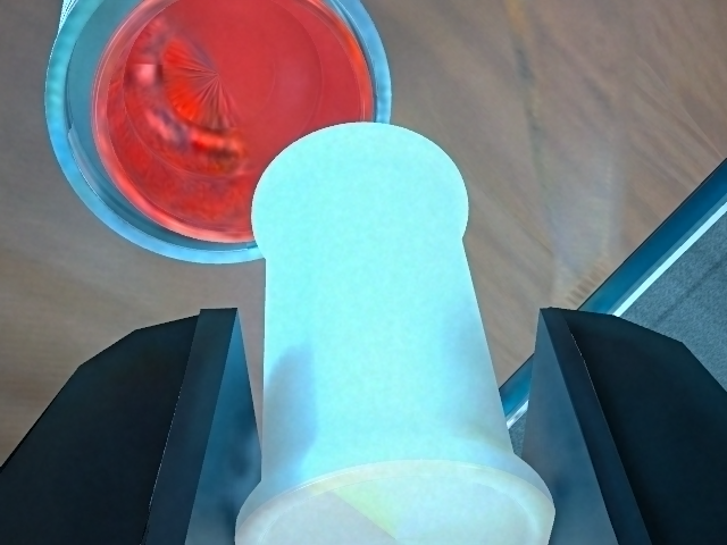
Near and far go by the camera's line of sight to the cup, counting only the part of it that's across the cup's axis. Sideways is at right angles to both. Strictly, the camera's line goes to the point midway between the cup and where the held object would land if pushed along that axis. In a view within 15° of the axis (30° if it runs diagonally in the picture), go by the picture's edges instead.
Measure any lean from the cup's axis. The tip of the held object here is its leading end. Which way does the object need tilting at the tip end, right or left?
Left
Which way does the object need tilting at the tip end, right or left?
Left
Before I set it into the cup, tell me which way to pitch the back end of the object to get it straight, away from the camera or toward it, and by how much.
Toward the camera by 6°
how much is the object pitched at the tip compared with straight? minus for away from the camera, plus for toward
+6°
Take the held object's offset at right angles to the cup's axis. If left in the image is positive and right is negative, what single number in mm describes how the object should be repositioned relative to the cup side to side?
+9.6 mm
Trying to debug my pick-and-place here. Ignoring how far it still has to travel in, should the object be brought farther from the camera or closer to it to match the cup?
Closer
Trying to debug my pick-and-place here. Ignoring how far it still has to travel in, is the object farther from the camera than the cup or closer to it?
Farther
